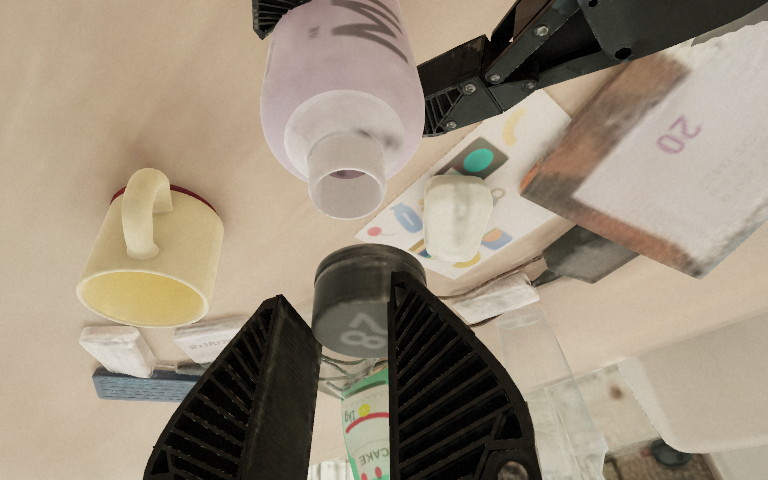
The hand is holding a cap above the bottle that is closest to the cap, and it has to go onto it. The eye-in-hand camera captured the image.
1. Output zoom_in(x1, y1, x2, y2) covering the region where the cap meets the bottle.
zoom_in(240, 120, 480, 360)
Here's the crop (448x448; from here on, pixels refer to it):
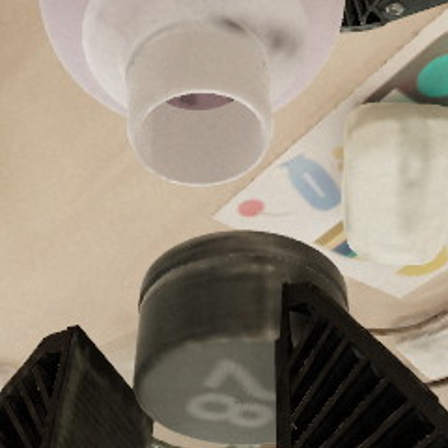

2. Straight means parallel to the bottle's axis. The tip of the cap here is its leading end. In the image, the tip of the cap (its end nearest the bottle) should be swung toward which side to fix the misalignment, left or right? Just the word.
left

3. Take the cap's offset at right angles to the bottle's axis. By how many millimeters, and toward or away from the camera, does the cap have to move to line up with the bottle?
2 mm toward the camera.

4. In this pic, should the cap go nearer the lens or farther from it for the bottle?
Nearer

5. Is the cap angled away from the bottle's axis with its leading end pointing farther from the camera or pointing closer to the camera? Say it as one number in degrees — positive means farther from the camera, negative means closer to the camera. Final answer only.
4

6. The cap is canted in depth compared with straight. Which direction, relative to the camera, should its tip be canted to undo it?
Toward the camera

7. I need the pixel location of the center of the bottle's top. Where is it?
x=201, y=140

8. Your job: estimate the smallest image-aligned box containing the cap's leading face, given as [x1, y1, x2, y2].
[140, 227, 347, 352]

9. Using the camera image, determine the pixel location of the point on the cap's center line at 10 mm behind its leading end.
x=243, y=353

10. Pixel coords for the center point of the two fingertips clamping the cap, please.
x=244, y=340

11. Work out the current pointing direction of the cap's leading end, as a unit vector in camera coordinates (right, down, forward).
[-0.01, -0.74, 0.67]

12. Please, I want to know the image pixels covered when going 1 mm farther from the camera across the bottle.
4.1

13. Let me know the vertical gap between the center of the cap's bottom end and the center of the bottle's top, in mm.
31

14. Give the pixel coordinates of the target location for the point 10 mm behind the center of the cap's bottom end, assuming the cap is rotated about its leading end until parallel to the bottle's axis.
x=248, y=355

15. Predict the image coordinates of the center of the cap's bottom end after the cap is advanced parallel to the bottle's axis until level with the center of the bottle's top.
x=232, y=147
